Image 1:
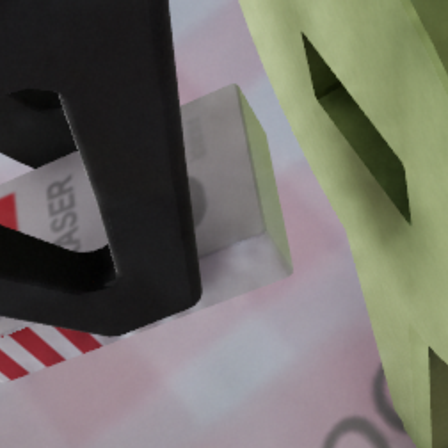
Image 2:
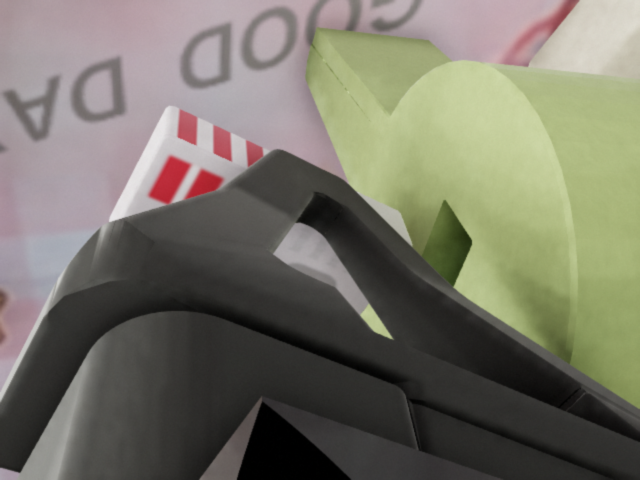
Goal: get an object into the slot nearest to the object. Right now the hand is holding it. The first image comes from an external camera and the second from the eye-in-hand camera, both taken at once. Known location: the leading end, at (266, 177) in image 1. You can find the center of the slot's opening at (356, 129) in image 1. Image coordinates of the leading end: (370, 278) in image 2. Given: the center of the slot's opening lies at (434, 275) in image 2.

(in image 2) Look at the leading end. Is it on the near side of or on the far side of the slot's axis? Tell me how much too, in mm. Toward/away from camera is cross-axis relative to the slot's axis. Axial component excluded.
Near side, 0.6 mm

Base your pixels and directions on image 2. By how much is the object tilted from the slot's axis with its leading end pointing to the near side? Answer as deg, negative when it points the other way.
-5

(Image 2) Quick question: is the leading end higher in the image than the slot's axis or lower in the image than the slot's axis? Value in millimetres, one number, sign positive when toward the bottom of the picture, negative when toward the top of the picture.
0.5

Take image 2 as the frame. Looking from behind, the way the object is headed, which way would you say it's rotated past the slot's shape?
Counterclockwise.

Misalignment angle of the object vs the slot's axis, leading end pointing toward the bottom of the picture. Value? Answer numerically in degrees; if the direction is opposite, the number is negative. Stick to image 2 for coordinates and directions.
21
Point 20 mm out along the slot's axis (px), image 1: (226, 205)
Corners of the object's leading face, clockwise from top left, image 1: (236, 78), (266, 130), (296, 276), (266, 231)
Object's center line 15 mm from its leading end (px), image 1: (165, 218)
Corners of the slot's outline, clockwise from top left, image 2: (444, 198), (473, 242), (425, 350), (402, 304)
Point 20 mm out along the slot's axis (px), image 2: (337, 276)
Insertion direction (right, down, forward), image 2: [0.94, 0.01, 0.34]
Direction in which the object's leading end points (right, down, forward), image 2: [0.85, 0.36, 0.38]
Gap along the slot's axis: 13.7 mm
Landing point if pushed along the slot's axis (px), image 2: (436, 278)
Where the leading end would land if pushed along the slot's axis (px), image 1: (355, 125)
